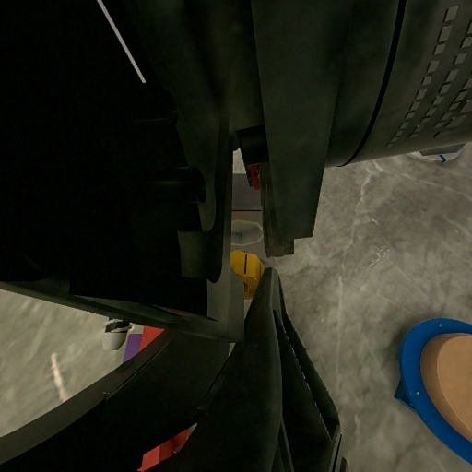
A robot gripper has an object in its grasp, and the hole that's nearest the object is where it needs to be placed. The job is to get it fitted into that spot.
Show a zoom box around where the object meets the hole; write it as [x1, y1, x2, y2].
[190, 190, 290, 290]
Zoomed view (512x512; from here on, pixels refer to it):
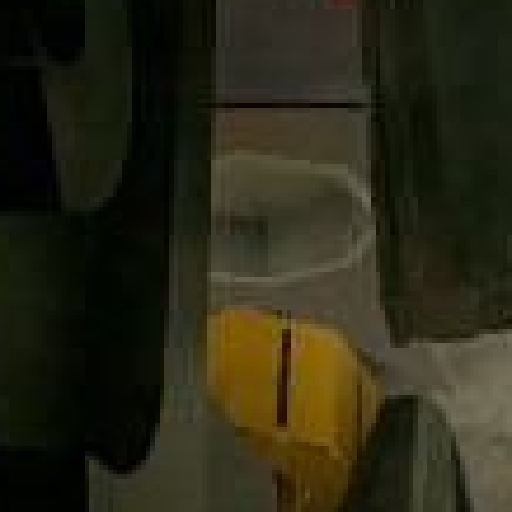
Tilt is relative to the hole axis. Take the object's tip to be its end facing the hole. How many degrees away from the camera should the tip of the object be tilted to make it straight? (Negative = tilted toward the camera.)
-15°
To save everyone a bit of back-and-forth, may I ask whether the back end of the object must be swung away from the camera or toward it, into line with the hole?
Away
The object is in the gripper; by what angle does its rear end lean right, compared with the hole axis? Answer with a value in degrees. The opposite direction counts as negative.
-5
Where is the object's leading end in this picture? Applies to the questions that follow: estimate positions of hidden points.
(254, 382)
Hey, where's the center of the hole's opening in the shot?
(254, 226)
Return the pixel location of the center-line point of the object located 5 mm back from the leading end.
(251, 414)
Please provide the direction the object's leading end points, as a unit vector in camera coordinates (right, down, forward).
[0.09, -0.71, 0.69]
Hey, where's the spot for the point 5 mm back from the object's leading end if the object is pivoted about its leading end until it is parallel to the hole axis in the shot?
(254, 419)
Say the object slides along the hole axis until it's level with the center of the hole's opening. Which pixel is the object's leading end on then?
(253, 225)
